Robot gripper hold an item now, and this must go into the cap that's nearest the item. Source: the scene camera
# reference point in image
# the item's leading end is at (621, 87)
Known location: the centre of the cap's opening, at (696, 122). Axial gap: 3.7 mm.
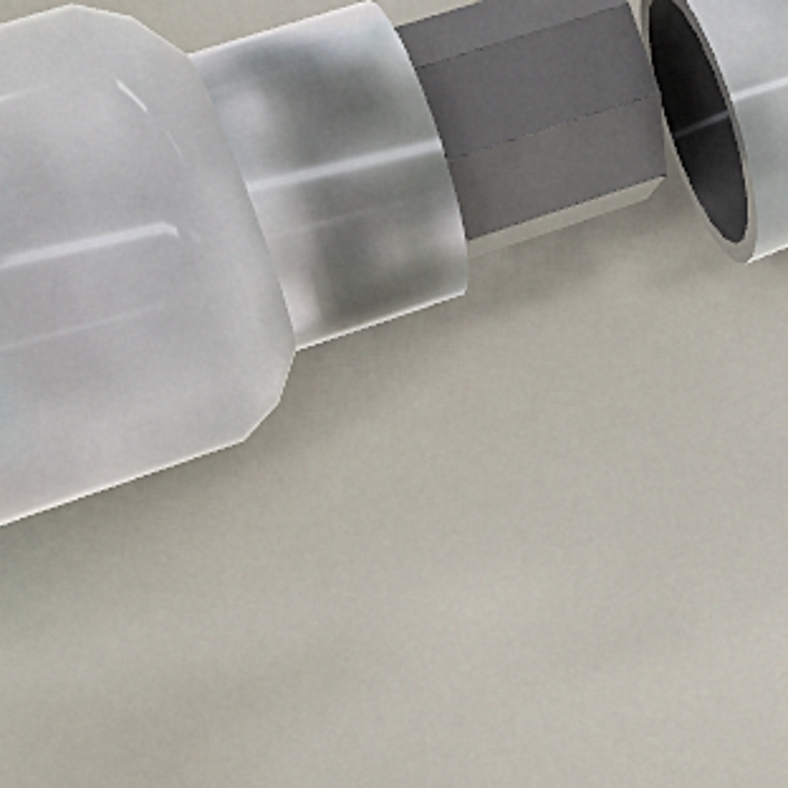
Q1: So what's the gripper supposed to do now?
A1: Tilt the item's tail end 3 deg down in the image and 6 deg farther from the camera, pivoting on its leading end. Move the item 5.1 mm down in the image and 7.5 mm closer to the camera. Then push it straight in.
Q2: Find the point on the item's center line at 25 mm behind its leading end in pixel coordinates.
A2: (359, 171)
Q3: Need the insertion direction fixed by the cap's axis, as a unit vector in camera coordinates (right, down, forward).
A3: [0.92, -0.39, 0.06]
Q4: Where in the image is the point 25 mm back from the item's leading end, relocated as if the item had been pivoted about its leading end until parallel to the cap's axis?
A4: (363, 189)
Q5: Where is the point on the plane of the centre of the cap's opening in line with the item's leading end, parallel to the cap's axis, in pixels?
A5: (658, 72)
